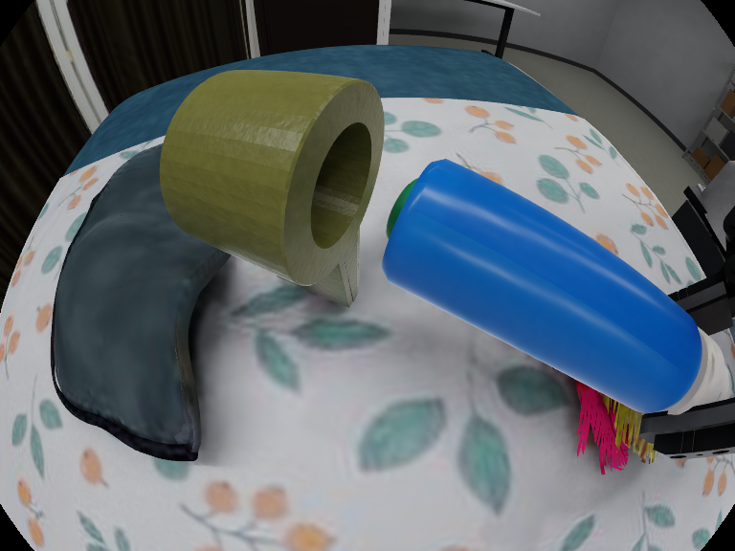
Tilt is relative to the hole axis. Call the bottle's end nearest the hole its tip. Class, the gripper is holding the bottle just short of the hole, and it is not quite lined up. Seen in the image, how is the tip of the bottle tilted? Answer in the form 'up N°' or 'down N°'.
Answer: up 6°
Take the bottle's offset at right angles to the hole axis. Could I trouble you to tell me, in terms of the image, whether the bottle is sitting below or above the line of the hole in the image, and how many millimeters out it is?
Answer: Below, 2.3 mm
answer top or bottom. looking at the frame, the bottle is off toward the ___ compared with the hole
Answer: bottom
